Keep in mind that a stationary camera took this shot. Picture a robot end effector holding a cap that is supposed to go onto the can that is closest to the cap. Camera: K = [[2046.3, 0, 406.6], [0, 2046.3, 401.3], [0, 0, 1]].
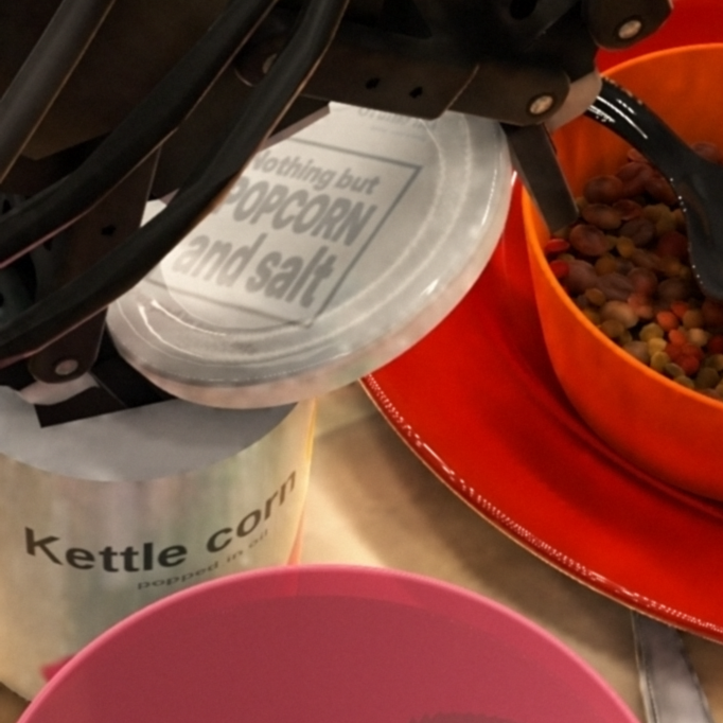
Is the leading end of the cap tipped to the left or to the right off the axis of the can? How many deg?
27 degrees right
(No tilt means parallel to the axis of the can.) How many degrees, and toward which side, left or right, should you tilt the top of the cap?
27 degrees, right
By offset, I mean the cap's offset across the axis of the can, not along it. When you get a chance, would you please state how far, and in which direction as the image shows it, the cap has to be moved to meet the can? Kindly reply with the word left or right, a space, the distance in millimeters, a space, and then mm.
left 32.8 mm
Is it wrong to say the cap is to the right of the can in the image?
No
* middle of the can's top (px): [123, 319]
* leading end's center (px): [307, 231]
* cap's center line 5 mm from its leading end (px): [296, 213]
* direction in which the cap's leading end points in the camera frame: [0.37, 0.58, 0.72]
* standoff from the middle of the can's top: 24.4 mm
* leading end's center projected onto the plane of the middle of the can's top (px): [301, 322]
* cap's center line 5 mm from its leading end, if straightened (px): [309, 211]
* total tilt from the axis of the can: 27 degrees
